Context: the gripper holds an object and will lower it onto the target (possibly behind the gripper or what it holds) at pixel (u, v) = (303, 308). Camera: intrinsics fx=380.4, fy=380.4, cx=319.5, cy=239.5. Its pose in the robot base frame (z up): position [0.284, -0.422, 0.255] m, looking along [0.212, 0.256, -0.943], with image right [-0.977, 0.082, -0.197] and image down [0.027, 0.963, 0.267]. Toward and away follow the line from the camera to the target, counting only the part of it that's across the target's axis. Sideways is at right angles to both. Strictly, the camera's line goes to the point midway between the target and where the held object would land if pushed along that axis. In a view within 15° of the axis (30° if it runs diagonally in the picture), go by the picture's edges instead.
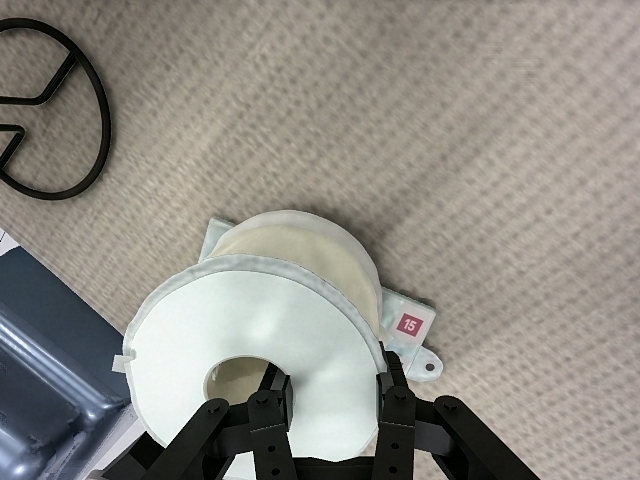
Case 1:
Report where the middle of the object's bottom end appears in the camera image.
(286,298)
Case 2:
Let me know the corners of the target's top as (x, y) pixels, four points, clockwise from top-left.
(208,216), (440,311), (395,398), (185,306)
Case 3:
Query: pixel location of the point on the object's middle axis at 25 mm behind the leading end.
(278,314)
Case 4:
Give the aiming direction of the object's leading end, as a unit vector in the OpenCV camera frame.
[0.13, -0.29, 0.95]
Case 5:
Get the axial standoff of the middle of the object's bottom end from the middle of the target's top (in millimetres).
7.5
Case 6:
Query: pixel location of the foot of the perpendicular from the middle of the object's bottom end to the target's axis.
(301,313)
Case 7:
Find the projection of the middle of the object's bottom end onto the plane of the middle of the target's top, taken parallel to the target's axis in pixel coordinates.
(289,293)
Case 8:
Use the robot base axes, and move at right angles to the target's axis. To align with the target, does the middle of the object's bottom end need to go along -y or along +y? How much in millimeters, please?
12.0 mm +y
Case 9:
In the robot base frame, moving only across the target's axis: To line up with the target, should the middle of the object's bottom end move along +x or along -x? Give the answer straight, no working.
-x
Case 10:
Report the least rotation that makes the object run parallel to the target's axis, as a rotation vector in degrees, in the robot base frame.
[2, 4, 0]
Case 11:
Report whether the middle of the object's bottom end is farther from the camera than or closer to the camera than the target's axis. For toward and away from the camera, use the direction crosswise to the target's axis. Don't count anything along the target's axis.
closer
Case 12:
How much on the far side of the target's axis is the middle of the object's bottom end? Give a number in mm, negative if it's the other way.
-4.4
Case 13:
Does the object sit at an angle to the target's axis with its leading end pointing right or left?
left
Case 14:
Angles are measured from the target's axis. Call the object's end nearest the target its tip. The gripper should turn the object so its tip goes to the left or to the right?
So the tip goes to the right.
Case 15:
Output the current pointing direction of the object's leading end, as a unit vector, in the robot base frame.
[0.07, -0.03, -1.00]
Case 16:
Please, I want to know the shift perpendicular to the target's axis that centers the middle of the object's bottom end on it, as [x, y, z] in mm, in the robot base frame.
[-9.8, 12.0, 0.0]
